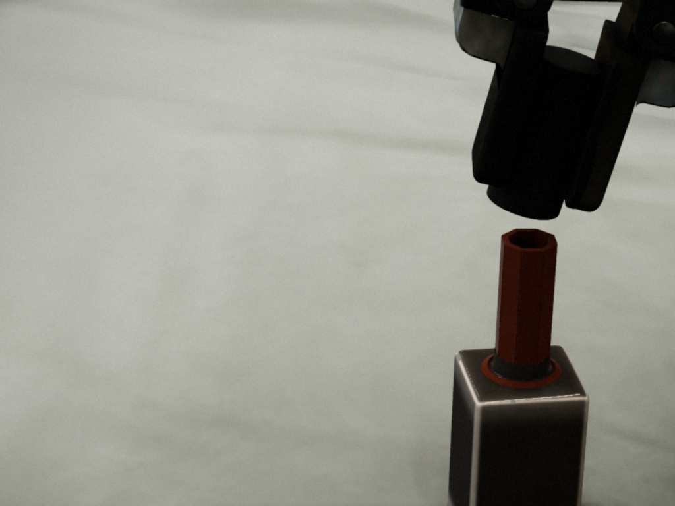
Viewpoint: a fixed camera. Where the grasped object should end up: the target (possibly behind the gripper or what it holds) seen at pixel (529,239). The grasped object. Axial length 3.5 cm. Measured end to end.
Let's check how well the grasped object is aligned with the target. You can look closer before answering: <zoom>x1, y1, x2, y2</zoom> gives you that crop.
<zoom>355, 10, 675, 330</zoom>
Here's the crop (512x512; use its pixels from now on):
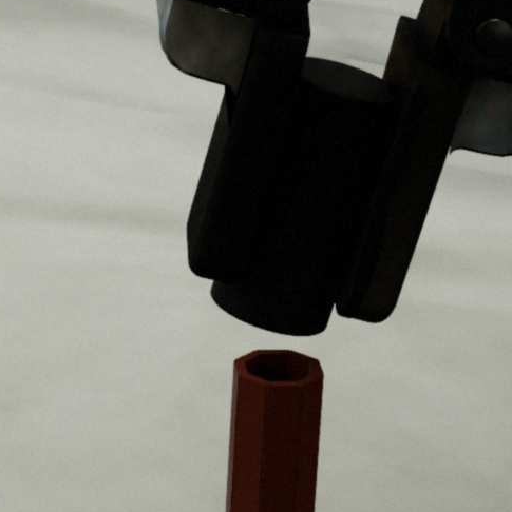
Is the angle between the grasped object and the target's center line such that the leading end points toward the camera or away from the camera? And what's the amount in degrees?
Toward, 3.7 deg
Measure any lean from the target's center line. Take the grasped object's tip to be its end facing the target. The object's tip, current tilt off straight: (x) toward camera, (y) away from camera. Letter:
x
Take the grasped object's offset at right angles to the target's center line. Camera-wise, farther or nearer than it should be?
Farther
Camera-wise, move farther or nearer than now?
Nearer
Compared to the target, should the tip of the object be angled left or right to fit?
Right.
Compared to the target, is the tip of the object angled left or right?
Left.
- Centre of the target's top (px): (278, 367)
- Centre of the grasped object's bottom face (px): (267, 310)
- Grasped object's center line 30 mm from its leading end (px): (332, 112)
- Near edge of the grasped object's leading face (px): (267, 331)
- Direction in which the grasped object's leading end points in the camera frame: [-0.26, 0.89, 0.38]
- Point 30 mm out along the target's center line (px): (291, 166)
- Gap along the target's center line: 6.6 mm
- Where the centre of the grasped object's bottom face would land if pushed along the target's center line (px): (265, 353)
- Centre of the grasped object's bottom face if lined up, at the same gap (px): (281, 324)
